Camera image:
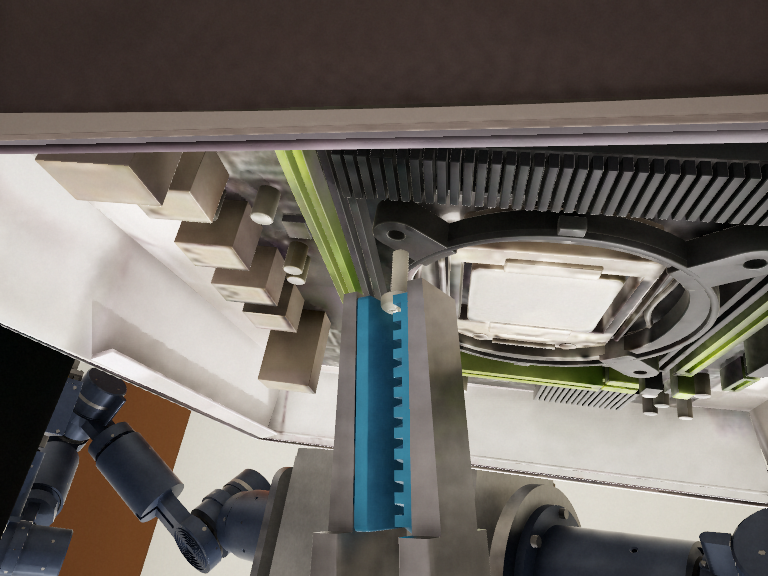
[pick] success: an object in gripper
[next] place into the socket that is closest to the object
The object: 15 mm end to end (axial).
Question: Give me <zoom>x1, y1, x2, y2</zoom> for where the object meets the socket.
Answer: <zoom>320, 200, 450, 330</zoom>
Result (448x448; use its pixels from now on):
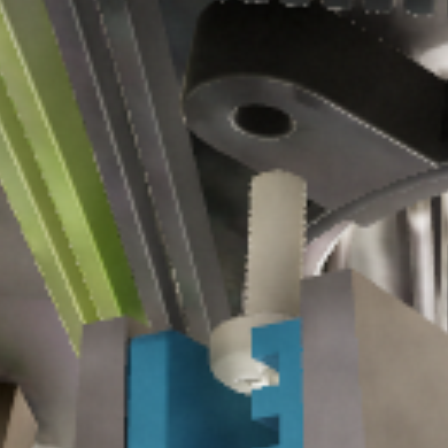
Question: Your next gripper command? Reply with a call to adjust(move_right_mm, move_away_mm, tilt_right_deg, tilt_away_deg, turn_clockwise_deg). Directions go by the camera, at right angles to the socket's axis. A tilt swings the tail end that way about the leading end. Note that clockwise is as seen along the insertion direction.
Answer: adjust(-1.8, -1.7, -6, 0, 0)
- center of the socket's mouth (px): (262, 122)
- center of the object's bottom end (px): (278, 179)
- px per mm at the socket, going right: 14.3
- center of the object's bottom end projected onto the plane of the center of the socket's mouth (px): (285, 139)
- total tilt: 6.3 deg
